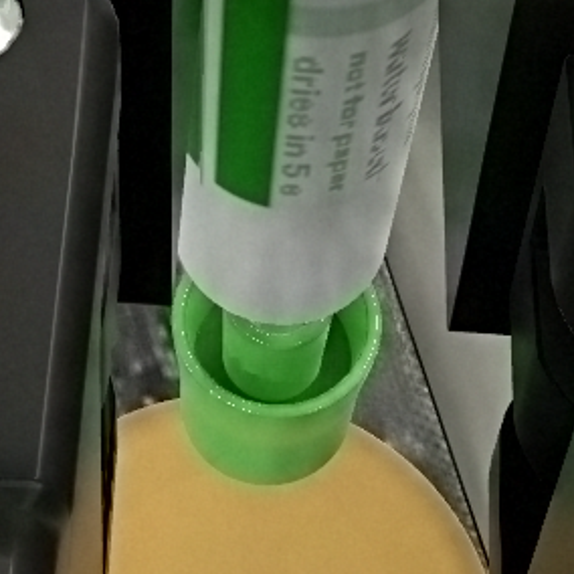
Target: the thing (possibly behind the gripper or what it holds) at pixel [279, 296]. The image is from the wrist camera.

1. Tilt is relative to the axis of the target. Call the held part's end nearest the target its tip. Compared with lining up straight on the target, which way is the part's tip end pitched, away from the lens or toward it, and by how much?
Toward the lens, 2.7°

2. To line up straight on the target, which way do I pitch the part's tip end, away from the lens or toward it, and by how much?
Away from the lens, 2.7°

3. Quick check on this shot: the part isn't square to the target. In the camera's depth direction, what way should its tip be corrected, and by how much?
Away from the camera, 2.7°
